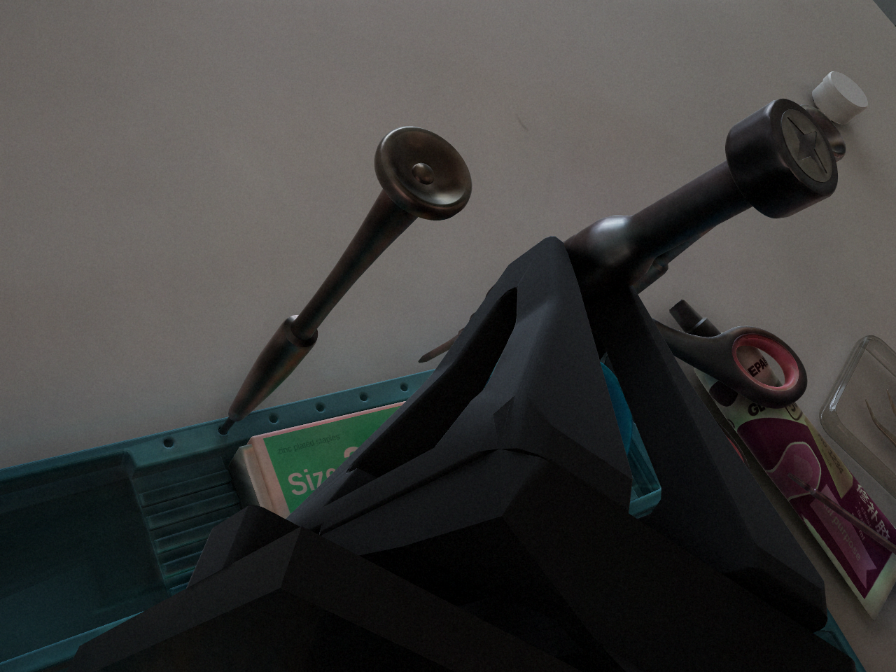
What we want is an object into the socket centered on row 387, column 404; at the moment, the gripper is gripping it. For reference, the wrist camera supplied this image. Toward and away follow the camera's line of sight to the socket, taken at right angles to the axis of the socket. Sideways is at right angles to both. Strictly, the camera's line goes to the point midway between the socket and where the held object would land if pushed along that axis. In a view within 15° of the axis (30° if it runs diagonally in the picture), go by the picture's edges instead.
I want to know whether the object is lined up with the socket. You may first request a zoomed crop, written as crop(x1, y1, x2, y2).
crop(300, 330, 520, 550)
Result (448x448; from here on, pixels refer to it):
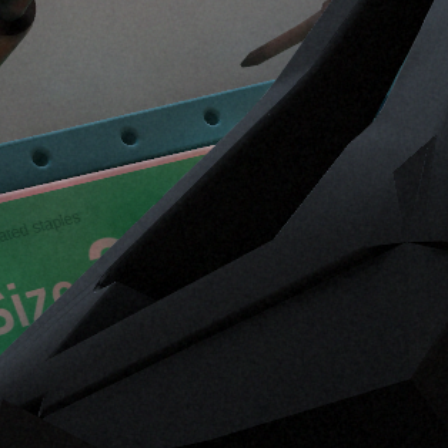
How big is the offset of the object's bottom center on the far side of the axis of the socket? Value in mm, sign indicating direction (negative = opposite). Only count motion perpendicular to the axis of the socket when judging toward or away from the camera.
-18.7
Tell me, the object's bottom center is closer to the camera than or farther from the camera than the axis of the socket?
Closer
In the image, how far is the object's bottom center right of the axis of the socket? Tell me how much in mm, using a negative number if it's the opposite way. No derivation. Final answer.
-1.5
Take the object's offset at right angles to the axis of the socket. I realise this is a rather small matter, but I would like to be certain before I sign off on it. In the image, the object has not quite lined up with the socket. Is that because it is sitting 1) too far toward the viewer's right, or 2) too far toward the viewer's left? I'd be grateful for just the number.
2
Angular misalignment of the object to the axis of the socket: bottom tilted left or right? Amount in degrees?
Left, 13°
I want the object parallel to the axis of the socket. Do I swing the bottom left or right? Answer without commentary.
Right
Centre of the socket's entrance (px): (212, 117)
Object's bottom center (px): (242, 65)
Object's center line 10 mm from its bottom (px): (284, 41)
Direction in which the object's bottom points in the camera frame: [-0.56, 0.32, 0.76]
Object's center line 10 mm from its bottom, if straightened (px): (274, 27)
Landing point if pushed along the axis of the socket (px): (139, 187)
